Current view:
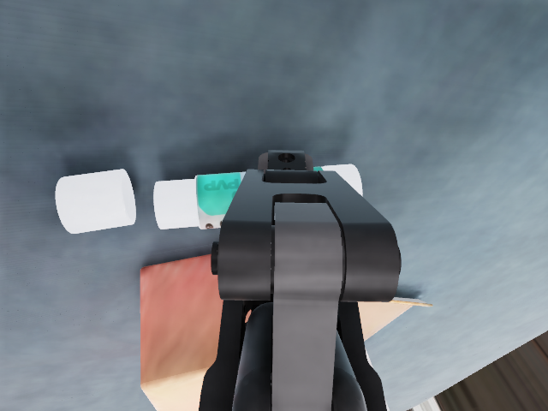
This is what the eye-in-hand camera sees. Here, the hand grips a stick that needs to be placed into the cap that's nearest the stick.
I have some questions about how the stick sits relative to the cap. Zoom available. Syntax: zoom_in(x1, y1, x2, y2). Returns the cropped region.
zoom_in(60, 90, 250, 280)
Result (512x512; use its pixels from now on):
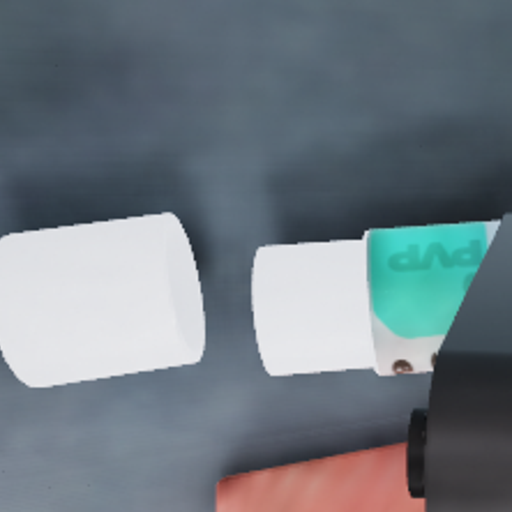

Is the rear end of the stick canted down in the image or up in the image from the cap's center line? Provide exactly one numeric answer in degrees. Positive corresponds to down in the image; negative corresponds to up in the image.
+4

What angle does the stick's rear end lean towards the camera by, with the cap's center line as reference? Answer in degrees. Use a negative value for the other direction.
+4
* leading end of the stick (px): (267, 311)
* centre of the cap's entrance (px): (185, 287)
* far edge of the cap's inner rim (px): (198, 287)
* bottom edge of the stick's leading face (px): (273, 375)
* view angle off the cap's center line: 79 degrees
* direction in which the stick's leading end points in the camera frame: [-0.99, 0.08, -0.11]
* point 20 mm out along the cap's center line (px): (315, 268)
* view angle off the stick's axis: 79 degrees

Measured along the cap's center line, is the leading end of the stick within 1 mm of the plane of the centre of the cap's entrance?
no
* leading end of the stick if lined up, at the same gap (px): (262, 276)
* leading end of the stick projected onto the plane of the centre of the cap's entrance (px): (189, 323)
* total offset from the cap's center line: 5.8 mm
